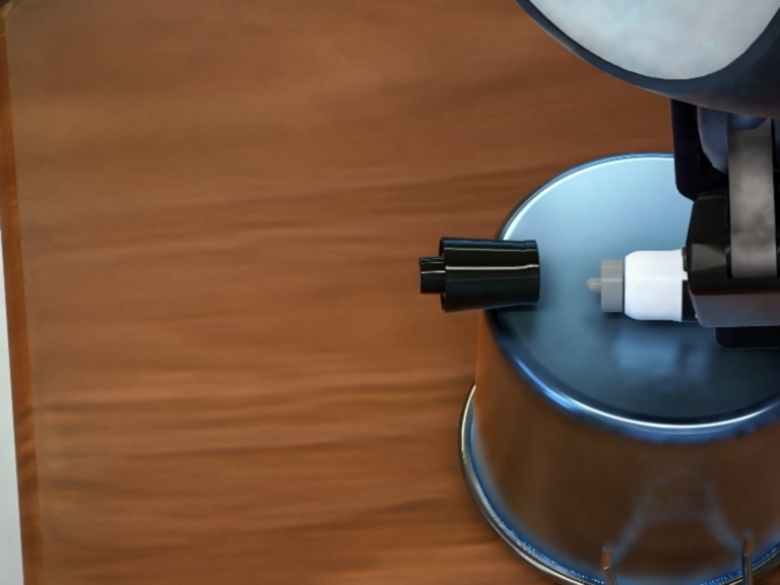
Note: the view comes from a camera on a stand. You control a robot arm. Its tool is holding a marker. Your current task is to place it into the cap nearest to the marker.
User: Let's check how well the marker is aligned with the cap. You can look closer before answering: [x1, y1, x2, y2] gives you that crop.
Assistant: [490, 150, 700, 360]
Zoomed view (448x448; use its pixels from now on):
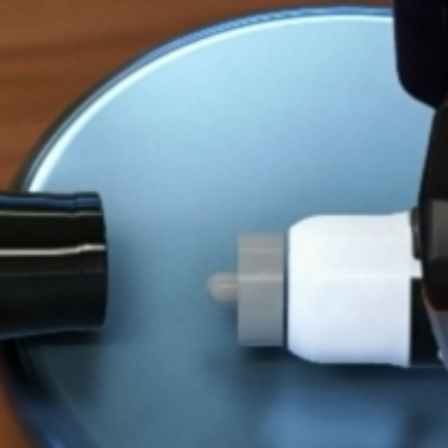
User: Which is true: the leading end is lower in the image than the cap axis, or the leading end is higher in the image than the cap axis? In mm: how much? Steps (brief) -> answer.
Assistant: Leading end at (205, 288), cap at (100, 260)
Gap along the axis ≈ 11.7 mm
Pushed straight in, it lands at (102, 292)
Its miss has a component of 31.9 px toward the bottom of the picture
Scale that way ≈ 8.9 px/mm
Offset = 31.9 / 8.9 = 3.6 mm
Answer: 3.6 mm lower
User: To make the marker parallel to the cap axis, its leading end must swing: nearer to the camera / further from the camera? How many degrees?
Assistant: 9° nearer
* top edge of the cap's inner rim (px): (97, 197)
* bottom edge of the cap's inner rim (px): (102, 323)
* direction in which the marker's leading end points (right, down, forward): [-1.00, 0.00, 0.08]
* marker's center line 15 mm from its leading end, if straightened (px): (337, 284)
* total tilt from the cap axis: 9°
